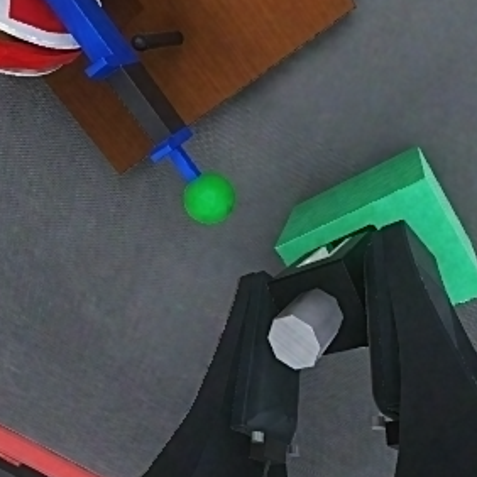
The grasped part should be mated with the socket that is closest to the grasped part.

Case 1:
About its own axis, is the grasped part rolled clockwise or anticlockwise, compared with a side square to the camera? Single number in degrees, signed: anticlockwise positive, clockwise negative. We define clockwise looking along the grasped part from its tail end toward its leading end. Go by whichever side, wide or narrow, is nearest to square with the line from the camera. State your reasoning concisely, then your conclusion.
Across its leading end, its midline runs from [337, 241] to [366, 309]
Square to the camera, that would run from [324, 250] to [380, 301]
So it's rolled about 28° clockwise
=> -28

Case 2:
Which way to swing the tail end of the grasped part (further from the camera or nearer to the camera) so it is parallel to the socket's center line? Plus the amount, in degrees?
Further, 10°

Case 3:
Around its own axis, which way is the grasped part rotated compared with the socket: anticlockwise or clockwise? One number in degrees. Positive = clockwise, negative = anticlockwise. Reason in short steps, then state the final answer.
Across its leading end, its midline runs from [337, 241] to [366, 309]
Matched to the socket, that would run from [335, 242] to [367, 308]
So it's rolled about 2° clockwise
=> +2

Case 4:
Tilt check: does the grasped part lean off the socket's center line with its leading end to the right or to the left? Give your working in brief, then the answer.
Leading end at [351, 275]
30 mm back along its center line: [318, 312]
If it were straight, that would be at [343, 335]
The difference has a component of 27.2 px to the left
At about 3.48 px/mm, that's 27.2 / 3.48 = 7.8 mm
Its tail end leans asin(7.8 / 30) = 15° that way, so its leading end points to the right
=> Right

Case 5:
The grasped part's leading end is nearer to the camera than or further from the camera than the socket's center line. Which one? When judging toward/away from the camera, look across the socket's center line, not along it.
Nearer

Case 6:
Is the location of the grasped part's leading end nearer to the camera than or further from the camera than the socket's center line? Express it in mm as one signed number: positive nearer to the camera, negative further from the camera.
+2.3

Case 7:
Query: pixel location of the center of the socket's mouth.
[356, 266]

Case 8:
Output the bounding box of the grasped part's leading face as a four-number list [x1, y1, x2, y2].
[304, 229, 402, 317]

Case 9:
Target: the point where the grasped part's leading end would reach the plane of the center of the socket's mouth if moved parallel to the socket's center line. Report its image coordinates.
[353, 260]
